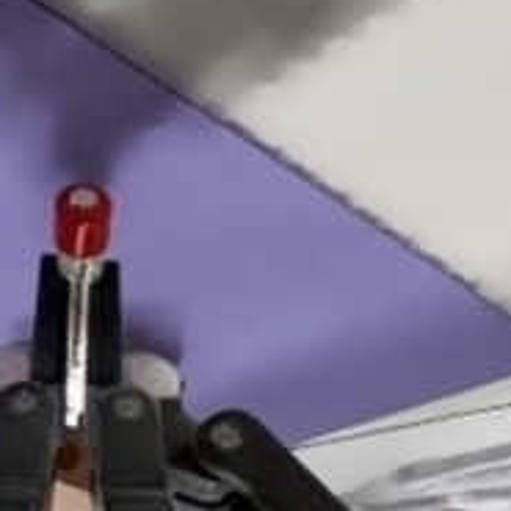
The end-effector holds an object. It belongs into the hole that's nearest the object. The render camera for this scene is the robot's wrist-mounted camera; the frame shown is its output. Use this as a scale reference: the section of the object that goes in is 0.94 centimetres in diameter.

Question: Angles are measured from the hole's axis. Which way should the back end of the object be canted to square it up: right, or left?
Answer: It should be canted right.
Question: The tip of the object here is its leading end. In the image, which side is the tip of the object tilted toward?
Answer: Right
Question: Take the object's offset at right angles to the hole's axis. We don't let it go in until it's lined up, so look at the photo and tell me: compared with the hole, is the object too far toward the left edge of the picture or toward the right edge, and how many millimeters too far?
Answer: Toward the left edge, 1.6 mm
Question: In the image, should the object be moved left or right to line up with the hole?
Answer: Right
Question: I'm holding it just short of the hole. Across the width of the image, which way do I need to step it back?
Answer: To the right.
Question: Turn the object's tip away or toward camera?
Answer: away
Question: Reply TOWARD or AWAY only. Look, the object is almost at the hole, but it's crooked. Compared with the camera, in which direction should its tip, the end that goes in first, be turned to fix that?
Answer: AWAY
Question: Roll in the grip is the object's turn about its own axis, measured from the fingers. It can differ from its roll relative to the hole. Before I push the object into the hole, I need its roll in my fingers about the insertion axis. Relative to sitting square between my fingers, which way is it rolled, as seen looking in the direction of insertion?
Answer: Clockwise
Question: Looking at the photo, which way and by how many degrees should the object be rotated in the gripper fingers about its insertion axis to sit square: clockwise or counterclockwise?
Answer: counterclockwise, 17°
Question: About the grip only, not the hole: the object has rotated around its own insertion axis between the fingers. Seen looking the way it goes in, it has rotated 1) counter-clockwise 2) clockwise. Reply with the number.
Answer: 2
